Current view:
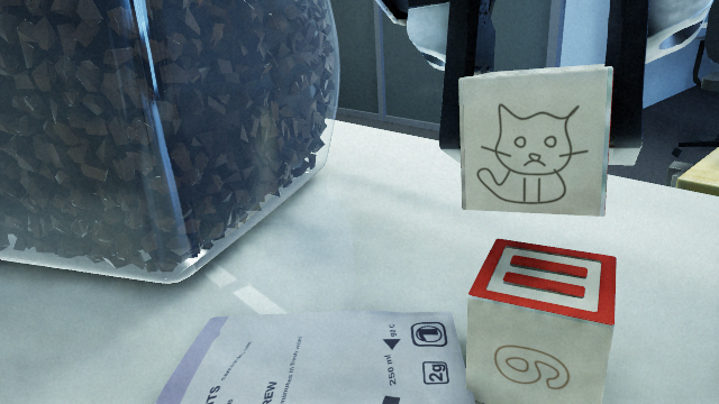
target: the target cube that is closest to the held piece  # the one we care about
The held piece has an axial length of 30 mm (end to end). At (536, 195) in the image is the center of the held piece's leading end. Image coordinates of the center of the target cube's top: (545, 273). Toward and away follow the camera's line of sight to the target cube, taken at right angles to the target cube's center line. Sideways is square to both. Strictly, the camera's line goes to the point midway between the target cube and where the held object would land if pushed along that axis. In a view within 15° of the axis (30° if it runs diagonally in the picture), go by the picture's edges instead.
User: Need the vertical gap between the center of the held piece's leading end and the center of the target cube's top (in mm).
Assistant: 14.0 mm
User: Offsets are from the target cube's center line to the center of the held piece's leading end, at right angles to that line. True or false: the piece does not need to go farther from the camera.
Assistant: True
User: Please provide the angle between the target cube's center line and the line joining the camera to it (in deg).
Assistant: 60 degrees
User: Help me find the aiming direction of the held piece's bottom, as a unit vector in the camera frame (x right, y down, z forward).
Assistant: [0.08, 0.96, 0.27]
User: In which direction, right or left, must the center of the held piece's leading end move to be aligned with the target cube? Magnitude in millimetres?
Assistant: Right, 3.7 mm
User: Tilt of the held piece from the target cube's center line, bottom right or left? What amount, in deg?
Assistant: Right, 4 degrees
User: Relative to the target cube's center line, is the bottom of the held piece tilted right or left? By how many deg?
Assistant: Right, 4 degrees
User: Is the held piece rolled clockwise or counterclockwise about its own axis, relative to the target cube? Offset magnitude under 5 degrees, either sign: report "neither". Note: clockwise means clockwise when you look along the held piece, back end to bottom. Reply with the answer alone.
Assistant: neither
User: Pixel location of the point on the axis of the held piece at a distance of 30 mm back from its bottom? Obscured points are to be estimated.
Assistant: (538, 70)
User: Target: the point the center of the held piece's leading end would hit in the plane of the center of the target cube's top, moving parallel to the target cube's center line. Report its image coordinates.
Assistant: (531, 246)
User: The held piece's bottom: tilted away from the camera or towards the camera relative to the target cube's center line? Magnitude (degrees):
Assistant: Towards, 5 degrees
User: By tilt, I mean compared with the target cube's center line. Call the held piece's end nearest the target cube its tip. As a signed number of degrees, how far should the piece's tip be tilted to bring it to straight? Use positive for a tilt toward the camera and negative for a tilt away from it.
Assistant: -5°
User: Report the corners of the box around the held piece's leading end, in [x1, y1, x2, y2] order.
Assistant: [461, 180, 605, 217]
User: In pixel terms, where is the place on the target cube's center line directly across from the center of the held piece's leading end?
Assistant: (551, 218)
